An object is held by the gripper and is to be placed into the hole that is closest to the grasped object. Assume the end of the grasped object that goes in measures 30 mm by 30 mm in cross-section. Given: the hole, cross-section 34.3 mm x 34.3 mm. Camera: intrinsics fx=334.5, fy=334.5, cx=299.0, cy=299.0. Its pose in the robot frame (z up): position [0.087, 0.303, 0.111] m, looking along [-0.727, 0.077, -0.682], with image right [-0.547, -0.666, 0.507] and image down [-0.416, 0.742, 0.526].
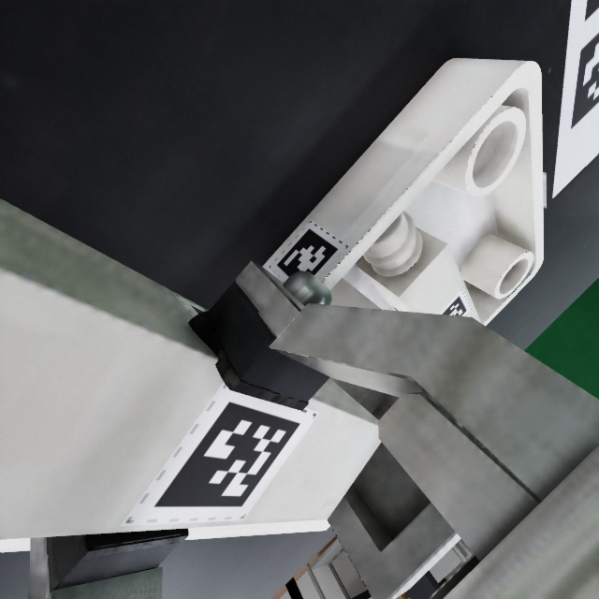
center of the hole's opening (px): (381, 458)
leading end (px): (324, 437)
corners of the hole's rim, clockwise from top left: (381, 380), (466, 467), (380, 552), (314, 451)
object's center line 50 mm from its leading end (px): (196, 402)
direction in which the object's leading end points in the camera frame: [0.57, 0.43, 0.70]
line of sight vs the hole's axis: 21.1°
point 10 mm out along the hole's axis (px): (368, 455)
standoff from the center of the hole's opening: 14.3 mm
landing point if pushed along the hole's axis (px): (345, 442)
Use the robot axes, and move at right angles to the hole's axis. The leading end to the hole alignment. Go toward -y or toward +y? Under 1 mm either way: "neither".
-y
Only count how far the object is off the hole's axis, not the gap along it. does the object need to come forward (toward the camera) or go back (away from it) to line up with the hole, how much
forward, 13.0 mm
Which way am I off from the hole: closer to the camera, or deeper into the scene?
Deeper into the scene.
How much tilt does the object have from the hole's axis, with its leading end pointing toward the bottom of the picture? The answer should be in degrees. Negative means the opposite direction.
1.1
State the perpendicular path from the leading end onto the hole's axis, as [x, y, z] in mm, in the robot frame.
[0.0, -6.4, 11.5]
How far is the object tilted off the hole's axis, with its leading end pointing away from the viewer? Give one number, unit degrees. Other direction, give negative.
-1.7
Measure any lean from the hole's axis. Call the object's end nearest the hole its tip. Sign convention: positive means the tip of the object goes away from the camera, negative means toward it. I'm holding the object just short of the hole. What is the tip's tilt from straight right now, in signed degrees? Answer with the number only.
-1.7
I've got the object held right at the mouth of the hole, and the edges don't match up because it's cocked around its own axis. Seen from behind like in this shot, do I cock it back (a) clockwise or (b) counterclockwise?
a
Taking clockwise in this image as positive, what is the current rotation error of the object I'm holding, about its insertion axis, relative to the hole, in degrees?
-8.8°
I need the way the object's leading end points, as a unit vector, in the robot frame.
[-1.00, 0.00, 0.03]
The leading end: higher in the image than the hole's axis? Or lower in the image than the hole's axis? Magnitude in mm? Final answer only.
higher, 2.3 mm
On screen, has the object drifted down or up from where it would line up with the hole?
Up
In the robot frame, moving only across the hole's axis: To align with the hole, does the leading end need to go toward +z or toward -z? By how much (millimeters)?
+z, 11.5 mm
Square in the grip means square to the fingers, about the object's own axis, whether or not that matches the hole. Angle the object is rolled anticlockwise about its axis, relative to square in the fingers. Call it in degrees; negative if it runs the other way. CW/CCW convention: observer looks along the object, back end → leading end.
8.4
